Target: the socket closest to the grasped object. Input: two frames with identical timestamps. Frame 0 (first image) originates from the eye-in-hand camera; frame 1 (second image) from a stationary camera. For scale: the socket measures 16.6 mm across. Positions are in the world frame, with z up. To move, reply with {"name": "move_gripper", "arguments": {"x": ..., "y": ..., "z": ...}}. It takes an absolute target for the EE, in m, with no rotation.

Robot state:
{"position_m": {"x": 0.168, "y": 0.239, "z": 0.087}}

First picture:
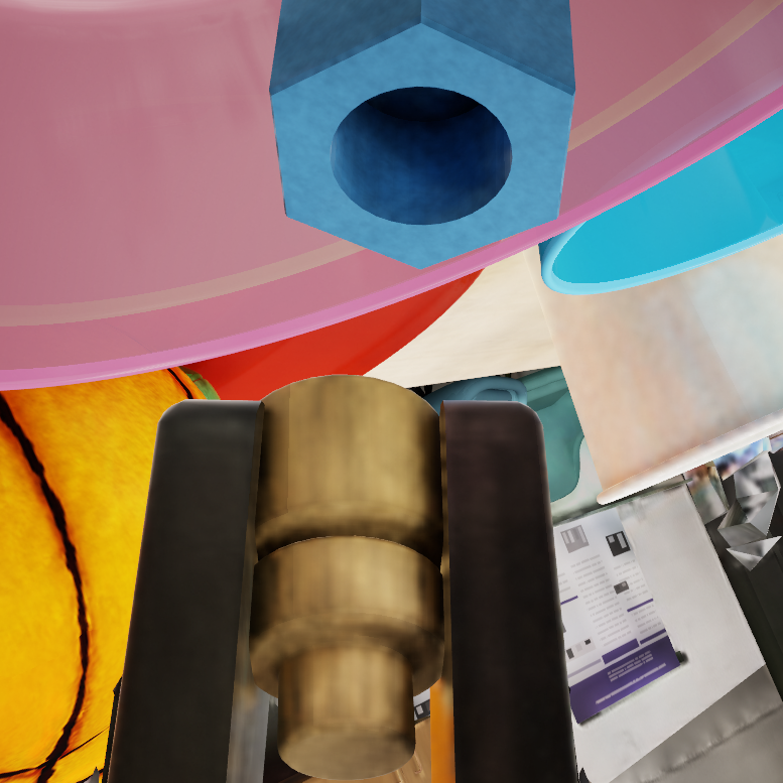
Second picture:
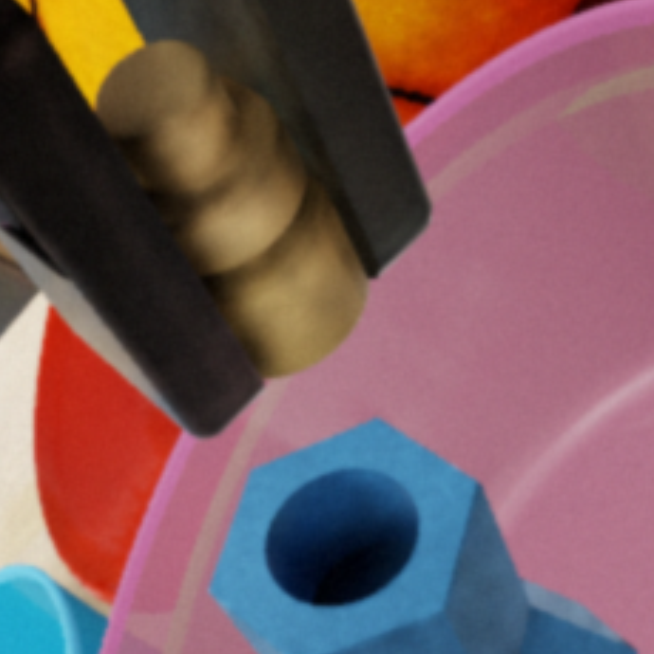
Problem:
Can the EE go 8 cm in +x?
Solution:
{"name": "move_gripper", "arguments": {"x": 0.248, "y": 0.239, "z": 0.087}}
